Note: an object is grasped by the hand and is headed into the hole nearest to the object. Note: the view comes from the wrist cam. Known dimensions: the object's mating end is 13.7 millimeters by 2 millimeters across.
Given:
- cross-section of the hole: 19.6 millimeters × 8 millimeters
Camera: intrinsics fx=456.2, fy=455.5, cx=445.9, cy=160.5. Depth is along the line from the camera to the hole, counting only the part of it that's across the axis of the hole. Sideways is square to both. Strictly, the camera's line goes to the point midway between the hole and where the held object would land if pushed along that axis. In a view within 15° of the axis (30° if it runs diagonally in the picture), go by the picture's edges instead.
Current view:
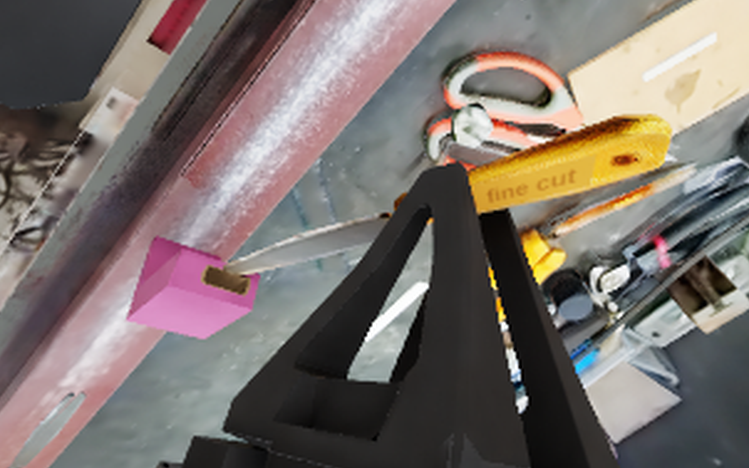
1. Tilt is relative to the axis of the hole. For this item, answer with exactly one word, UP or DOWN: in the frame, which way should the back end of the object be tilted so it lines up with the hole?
UP

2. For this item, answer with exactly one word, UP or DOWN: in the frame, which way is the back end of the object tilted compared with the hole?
DOWN

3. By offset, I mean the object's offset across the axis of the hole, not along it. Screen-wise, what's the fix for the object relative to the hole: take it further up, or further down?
Take it further down on the screen.

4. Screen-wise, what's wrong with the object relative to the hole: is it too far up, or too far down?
It's too far up on the screen.
